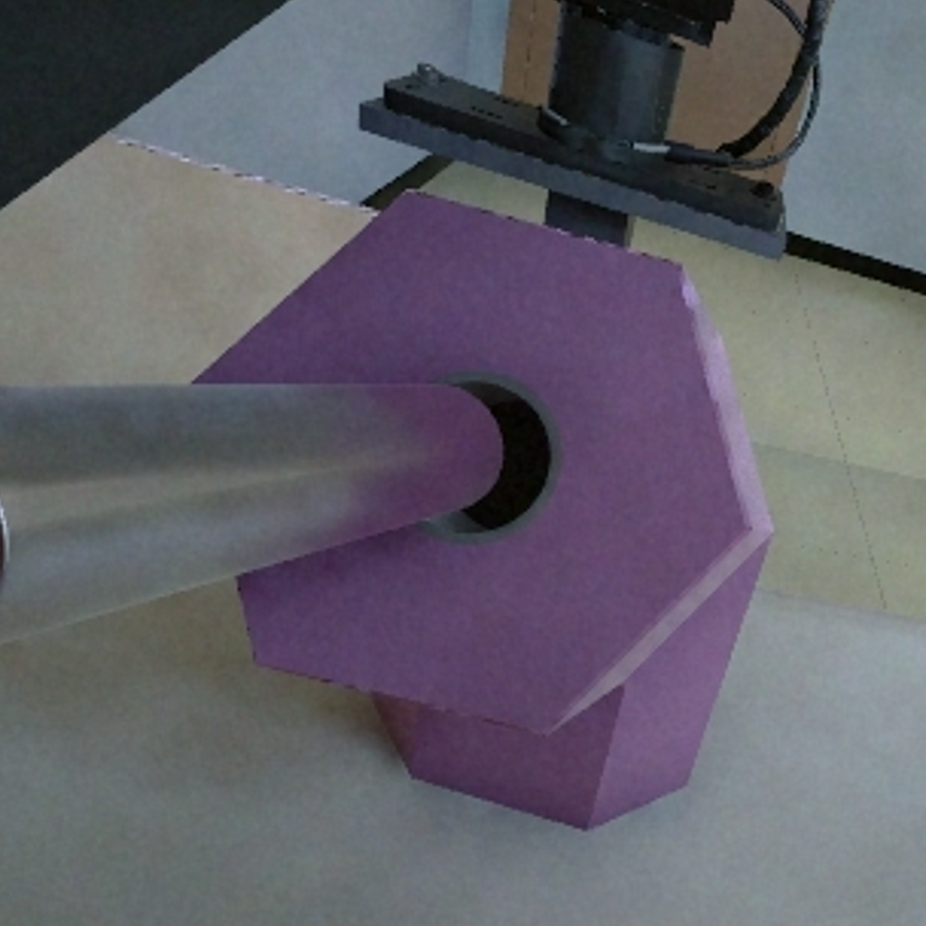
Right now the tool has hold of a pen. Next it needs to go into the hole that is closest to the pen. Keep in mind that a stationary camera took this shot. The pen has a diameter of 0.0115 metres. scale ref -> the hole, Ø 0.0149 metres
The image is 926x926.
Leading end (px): (444, 447)
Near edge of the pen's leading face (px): (506, 462)
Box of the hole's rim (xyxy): [394, 381, 549, 533]
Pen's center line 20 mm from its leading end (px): (274, 472)
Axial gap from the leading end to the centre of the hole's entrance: 5.1 mm
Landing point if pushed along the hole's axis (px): (469, 453)
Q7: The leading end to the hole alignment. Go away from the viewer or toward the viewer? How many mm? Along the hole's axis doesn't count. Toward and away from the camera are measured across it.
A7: 0.4 mm toward
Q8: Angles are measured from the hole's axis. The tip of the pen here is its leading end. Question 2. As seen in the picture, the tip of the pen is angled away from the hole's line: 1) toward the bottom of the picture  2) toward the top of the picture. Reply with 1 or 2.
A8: 2
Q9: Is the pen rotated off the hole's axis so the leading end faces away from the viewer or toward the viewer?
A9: Toward
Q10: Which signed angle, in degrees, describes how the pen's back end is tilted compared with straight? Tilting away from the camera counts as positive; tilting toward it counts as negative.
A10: +2.2°
